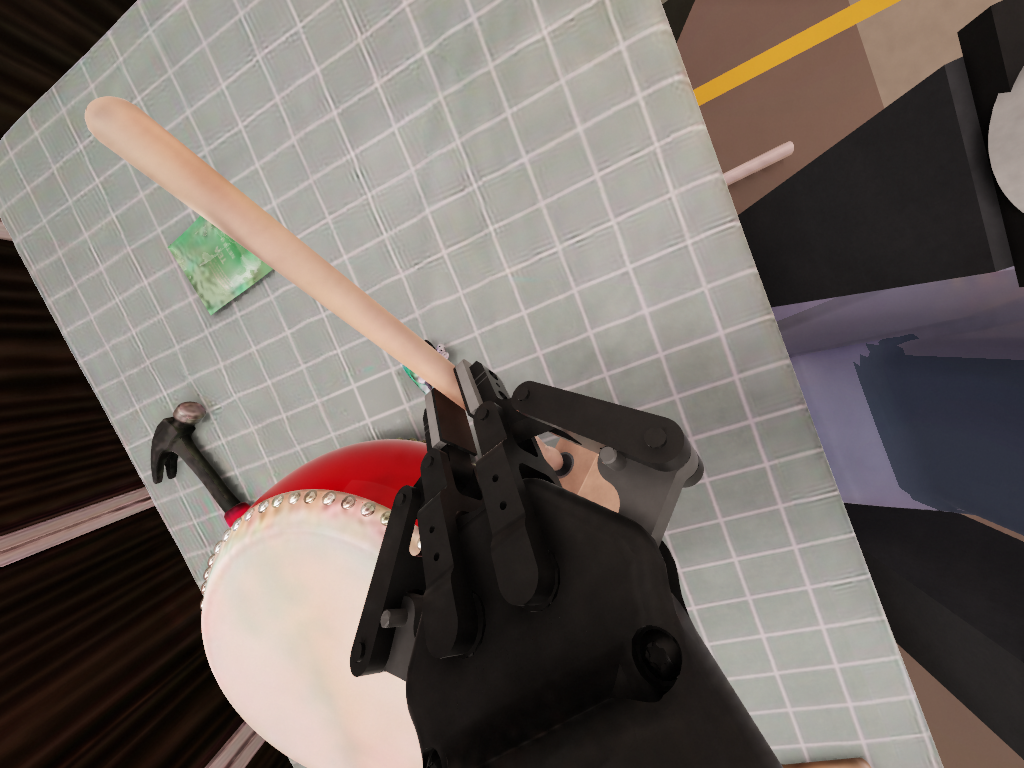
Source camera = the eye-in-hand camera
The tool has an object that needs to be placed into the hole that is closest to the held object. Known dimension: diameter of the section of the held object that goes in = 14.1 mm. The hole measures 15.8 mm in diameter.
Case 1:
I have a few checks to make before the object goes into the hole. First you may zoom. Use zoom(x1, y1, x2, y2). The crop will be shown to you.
zoom(490, 400, 590, 500)
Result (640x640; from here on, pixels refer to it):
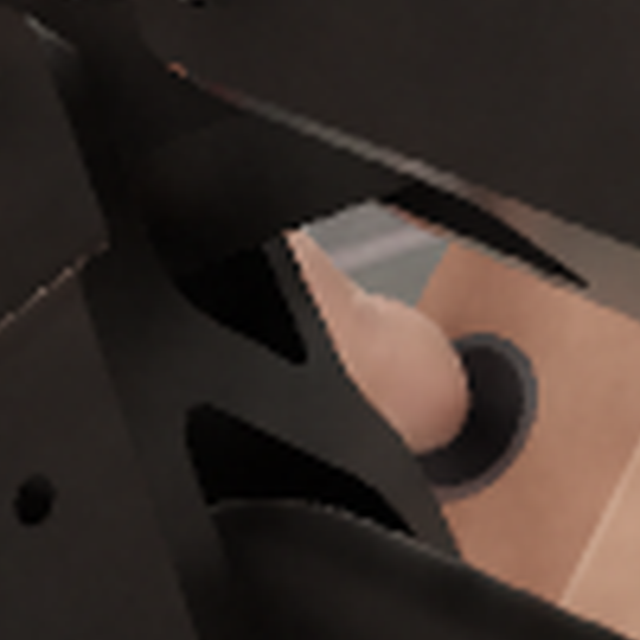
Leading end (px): (446, 420)
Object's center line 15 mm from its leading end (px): (360, 353)
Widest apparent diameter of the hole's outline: 152 px
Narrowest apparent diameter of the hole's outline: 111 px
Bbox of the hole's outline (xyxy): [399, 347, 523, 487]
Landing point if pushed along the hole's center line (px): (455, 426)
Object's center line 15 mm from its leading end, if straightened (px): (359, 355)
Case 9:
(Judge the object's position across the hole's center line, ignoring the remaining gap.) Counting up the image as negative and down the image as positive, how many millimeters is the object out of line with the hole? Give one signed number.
+1.2 mm
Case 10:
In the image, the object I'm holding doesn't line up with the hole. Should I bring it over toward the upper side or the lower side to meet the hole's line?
upper
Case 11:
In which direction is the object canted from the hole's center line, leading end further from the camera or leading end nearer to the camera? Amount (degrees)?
0°
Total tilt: 1°
